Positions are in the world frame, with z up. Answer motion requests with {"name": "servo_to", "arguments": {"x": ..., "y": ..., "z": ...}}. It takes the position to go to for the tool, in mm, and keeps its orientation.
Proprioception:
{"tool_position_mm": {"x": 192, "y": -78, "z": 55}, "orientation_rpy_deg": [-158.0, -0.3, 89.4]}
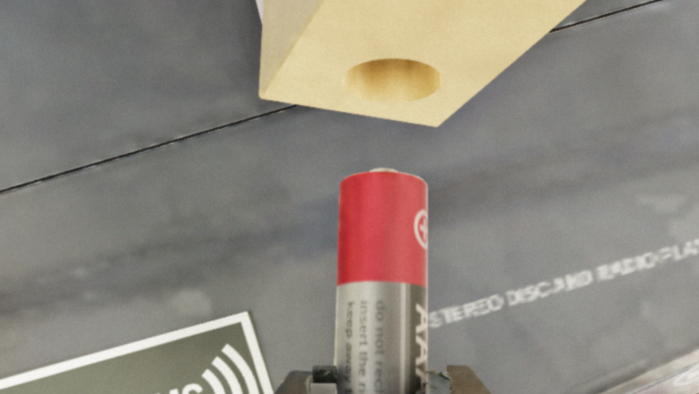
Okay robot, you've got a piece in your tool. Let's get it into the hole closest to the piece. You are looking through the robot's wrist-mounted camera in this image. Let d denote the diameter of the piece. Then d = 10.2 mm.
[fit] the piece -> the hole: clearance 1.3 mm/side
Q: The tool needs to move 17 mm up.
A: {"name": "servo_to", "arguments": {"x": 192, "y": -78, "z": 72}}
